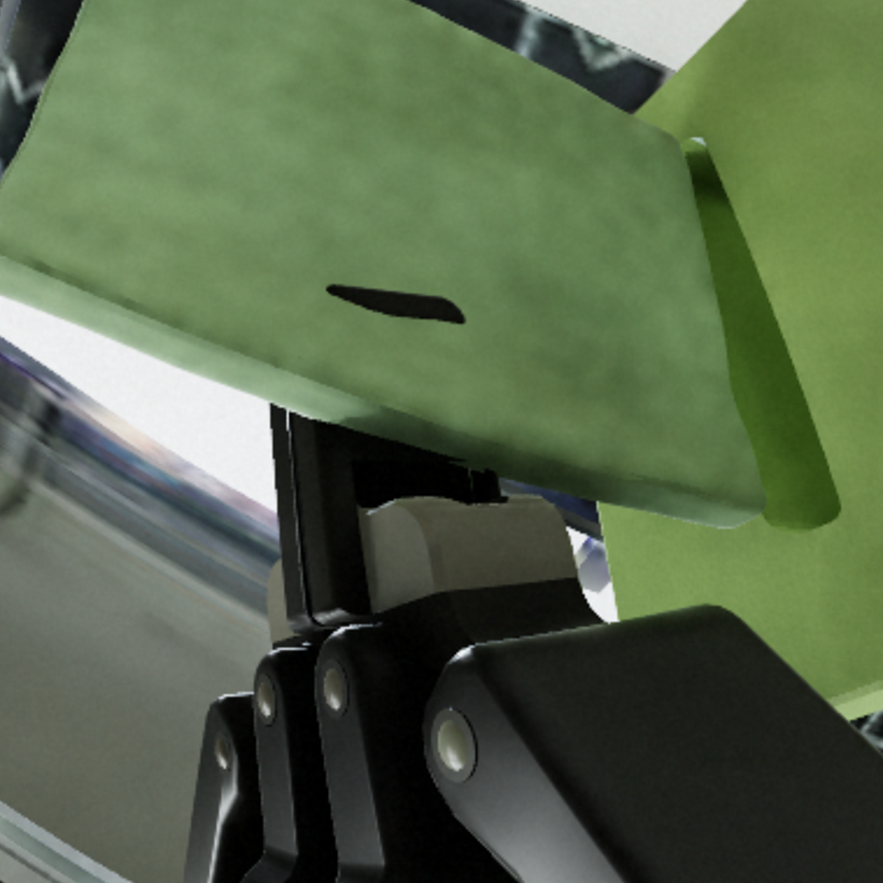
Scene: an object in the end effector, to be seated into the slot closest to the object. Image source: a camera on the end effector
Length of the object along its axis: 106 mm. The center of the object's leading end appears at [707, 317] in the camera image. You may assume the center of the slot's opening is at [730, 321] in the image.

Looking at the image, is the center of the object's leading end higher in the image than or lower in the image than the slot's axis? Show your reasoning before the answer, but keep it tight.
Leading end at [707, 317], slot at [730, 321]
Gap along the axis ≈ 6.7 mm
Pushed straight in, it lands at [732, 326]
Its miss has a component of 4.3 px toward the bottom of the picture
Scale that way ≈ 6.05 px/mm
Offset = 4.3 / 6.05 = 0.7 mm
Final answer: lower
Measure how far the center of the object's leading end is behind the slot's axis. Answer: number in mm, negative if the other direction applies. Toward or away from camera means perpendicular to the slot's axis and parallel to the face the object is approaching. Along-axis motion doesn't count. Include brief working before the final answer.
Leading end at [707, 317], slot at [730, 321]
Gap along the axis ≈ 6.7 mm
Pushed straight in, it lands at [732, 326]
Its miss has a component of 3.0 px toward the viewer
Scale that way ≈ 4.39 px/mm
Offset = 3.0 / 4.39 = 0.7 mm
Final answer: -0.7
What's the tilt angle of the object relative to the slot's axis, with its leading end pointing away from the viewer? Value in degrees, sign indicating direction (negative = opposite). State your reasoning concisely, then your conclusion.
If it were straight, the object would be seen about 43° from end-on
It's seen about 51° from end-on
Its tail end leans 51 - 43 = 8° away from the viewer, so its leading end points toward the viewer
Final answer: -8
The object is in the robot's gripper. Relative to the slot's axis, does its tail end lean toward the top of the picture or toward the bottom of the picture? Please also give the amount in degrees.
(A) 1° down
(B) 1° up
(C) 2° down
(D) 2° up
D
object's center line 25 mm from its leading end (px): [585, 269]
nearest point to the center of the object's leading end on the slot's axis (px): [705, 312]
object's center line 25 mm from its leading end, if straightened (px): [595, 280]
